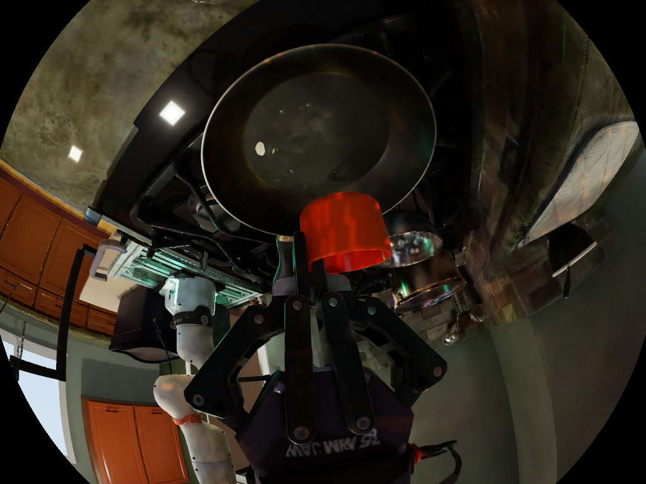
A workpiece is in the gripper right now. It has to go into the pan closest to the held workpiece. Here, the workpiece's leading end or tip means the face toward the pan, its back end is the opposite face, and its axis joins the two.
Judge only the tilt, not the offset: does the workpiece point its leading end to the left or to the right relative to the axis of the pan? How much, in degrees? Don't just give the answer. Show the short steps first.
Leading end at (339, 210)
30 mm back along its center line: (347, 254)
If it were straight, that would be at (351, 249)
The difference has a component of 5.6 px to the left
At about 1.72 px/mm, that's 5.6 / 1.72 = 3.3 mm
Its back end leans asin(3.3 / 30) = 6° that way, so its leading end points to the right
=> right, 6 deg

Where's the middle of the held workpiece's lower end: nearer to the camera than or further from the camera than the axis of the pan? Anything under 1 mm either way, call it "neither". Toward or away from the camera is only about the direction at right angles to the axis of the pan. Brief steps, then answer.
Leading end at (339, 210), pan at (326, 168)
Gap along the axis ≈ 55.1 mm
Pushed straight in, it lands at (322, 158)
Its miss has a component of 10.3 px nearer to the camera
Scale that way ≈ 0.93 px/mm
Offset = 10.3 / 0.93 = 11.1 mm
=> nearer

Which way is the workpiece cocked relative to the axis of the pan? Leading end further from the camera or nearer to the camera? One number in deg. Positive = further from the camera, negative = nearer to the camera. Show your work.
If it were straight, the workpiece would be seen about 52° from end-on
It's seen about 64° from end-on
Its back end leans 64 - 52 = 12° further from the camera, so its leading end points nearer to the camera
=> -12

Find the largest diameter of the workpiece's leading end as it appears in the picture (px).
76 px

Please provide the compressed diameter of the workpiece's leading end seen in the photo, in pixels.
34 px

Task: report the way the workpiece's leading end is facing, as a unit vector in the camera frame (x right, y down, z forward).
[-0.14, -0.94, 0.32]

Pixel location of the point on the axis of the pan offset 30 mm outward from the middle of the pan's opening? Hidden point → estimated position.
(334, 193)

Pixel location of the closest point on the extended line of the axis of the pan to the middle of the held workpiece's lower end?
(342, 219)
